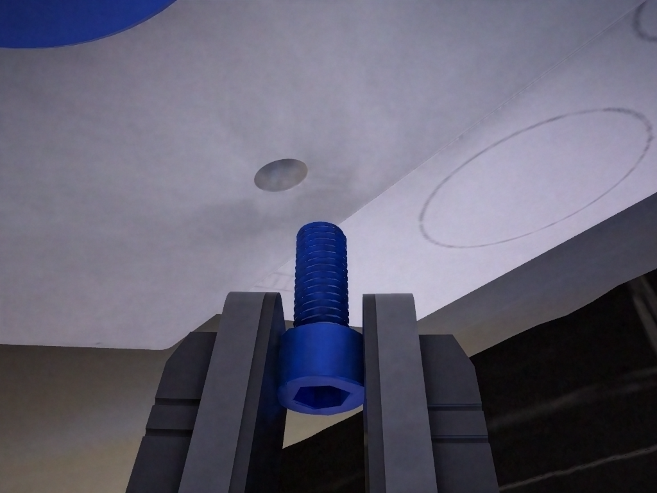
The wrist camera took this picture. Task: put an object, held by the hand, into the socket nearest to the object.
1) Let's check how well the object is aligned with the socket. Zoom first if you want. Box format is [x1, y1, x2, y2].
[190, 60, 540, 410]
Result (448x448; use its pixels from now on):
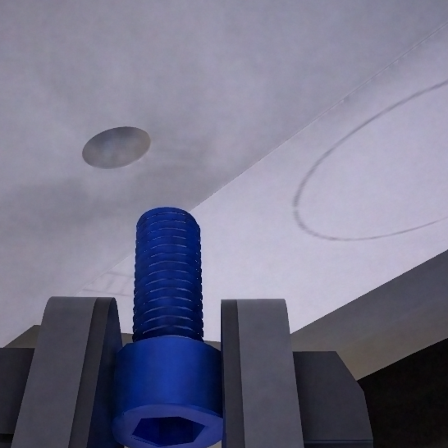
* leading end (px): (168, 227)
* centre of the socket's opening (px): (117, 149)
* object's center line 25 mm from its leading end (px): (169, 402)
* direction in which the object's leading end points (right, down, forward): [-0.01, -0.78, 0.63]
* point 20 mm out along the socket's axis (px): (153, 285)
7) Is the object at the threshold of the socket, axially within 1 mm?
no
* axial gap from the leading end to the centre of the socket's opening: 10.5 mm
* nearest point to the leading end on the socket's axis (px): (135, 217)
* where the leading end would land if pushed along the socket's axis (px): (149, 161)
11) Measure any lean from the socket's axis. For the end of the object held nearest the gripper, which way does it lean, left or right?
left
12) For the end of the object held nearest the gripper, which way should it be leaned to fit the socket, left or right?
right
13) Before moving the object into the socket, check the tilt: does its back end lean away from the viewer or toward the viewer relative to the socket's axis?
toward
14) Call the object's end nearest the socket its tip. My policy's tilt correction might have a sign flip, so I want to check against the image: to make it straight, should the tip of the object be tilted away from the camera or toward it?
The tip should be tilted toward the camera.
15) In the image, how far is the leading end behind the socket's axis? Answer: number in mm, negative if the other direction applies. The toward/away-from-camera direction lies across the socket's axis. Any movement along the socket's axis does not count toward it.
4.9
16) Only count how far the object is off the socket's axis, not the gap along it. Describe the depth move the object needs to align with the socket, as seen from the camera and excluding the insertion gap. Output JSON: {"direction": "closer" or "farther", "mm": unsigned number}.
{"direction": "closer", "mm": 4.9}
